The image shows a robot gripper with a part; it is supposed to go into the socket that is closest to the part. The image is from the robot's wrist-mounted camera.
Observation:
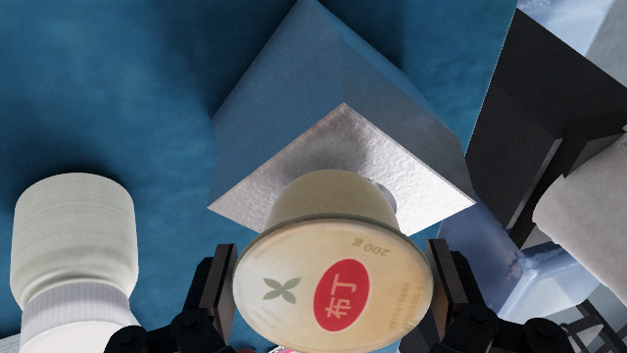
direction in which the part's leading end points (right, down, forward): [0.03, -0.56, 0.83]
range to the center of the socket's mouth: 24.8 cm
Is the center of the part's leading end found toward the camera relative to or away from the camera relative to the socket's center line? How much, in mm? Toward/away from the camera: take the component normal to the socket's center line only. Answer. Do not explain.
toward, 21 mm
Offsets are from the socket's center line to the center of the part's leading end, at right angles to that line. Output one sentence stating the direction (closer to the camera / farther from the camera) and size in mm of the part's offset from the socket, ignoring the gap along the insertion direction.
The part is 21 mm closer to the camera.
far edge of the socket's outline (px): (337, 243)
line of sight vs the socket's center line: 55 degrees
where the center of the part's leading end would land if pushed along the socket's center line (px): (330, 188)
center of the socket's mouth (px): (337, 212)
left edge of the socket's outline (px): (277, 213)
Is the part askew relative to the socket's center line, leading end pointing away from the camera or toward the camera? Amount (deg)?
away, 16 degrees
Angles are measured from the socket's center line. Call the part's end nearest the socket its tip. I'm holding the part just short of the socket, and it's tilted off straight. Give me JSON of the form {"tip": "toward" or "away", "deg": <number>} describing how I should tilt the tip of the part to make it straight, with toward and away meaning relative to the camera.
{"tip": "toward", "deg": 16}
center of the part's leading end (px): (331, 214)
